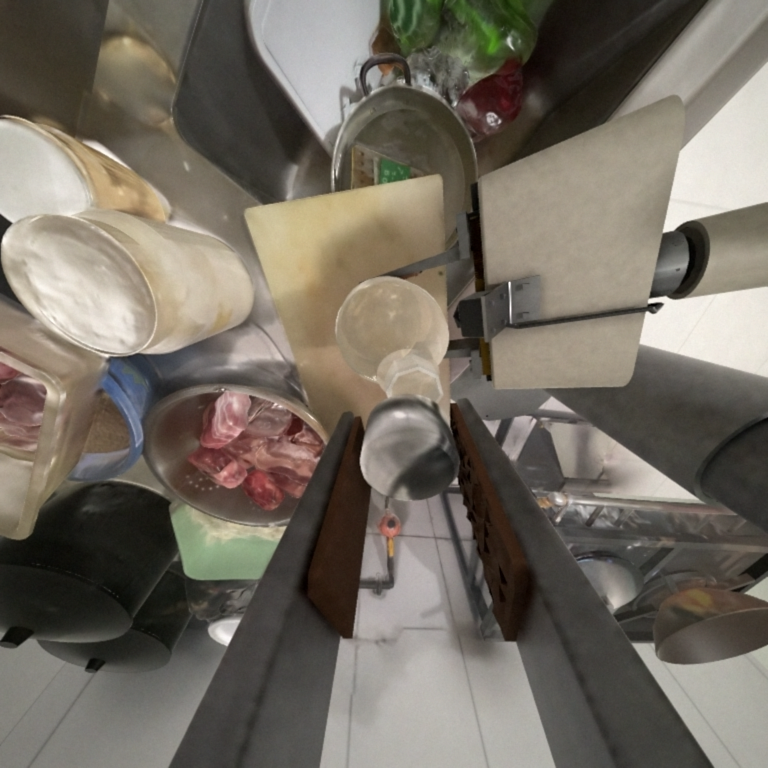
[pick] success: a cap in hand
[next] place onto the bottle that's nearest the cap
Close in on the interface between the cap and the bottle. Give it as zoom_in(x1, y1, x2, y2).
zoom_in(300, 340, 470, 510)
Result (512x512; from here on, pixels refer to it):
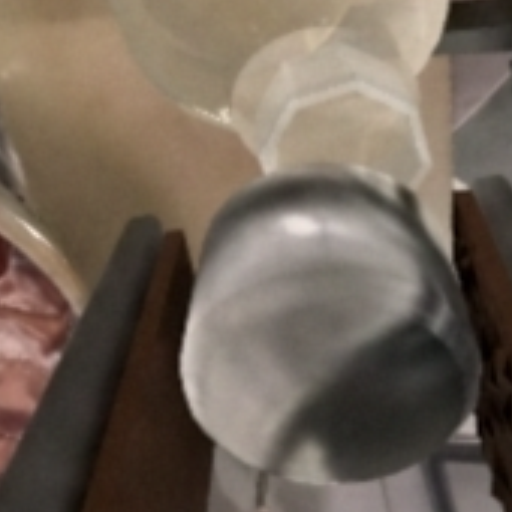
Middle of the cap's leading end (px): (323, 266)
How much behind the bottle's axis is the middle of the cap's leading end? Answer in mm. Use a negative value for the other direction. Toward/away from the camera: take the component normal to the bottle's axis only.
3.5
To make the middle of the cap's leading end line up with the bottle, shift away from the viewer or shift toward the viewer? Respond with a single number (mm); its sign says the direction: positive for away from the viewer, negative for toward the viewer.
-3.5
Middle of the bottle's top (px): (346, 162)
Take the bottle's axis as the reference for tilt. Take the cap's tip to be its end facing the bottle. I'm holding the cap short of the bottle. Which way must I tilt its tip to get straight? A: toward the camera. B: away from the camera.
B
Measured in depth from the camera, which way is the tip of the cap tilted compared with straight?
Toward the camera
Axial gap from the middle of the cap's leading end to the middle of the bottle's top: 17.7 mm
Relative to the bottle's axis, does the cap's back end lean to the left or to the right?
Left
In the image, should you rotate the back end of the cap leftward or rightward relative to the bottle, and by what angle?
Rightward, 6°
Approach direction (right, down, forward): [-0.03, -0.42, 0.91]
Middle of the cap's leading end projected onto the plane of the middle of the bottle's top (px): (308, 193)
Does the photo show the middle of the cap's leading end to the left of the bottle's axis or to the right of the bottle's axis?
Left
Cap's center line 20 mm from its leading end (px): (330, 401)
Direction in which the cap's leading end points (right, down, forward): [0.05, -0.49, 0.87]
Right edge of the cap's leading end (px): (447, 244)
